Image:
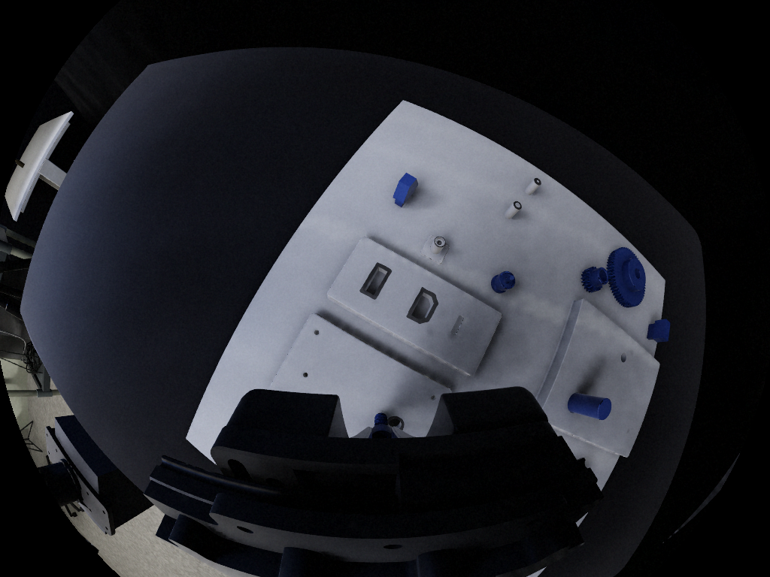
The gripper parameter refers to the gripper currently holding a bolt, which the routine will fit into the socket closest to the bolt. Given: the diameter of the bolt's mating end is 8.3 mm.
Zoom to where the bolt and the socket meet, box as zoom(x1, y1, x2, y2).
zoom(320, 370, 420, 470)
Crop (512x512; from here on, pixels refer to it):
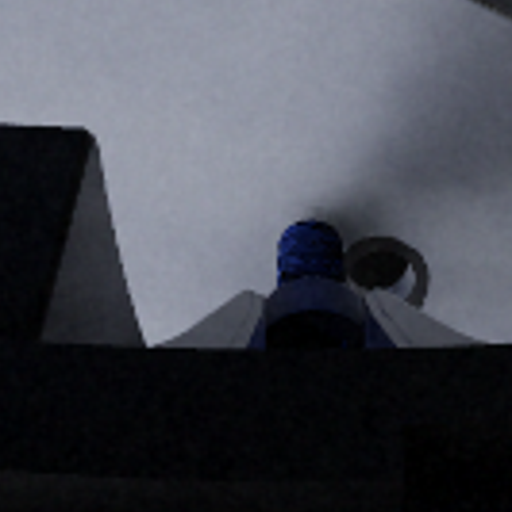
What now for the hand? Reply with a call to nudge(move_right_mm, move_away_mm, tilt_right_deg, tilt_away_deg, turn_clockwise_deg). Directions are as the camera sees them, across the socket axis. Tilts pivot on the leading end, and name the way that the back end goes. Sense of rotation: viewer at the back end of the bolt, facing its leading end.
nudge(8.3, 7.0, 2, -12, 0)
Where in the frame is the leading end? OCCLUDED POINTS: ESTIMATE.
x=310, y=244
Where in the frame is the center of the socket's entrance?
x=381, y=281
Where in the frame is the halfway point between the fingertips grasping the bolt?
x=307, y=318
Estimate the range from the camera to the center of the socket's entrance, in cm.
18.9 cm
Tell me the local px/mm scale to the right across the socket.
7.6
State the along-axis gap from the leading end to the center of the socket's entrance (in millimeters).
1.2
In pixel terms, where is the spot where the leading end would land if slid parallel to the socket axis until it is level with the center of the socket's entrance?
x=309, y=242
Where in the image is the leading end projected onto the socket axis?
x=381, y=283
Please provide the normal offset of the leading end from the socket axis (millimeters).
10.9
